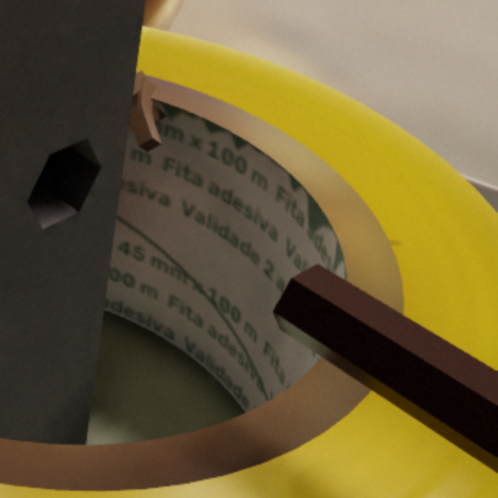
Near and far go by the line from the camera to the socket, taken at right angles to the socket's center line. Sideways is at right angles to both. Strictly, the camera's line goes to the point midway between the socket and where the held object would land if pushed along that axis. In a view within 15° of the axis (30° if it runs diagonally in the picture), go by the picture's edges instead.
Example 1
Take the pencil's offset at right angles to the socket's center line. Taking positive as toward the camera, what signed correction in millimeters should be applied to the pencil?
-3.5 mm
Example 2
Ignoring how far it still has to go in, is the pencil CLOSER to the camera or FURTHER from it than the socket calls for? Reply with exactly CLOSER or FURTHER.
CLOSER
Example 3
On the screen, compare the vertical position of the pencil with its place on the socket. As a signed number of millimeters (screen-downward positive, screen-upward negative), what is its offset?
-3.6 mm
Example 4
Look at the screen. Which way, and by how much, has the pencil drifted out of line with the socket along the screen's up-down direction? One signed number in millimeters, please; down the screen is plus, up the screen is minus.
-3.6 mm
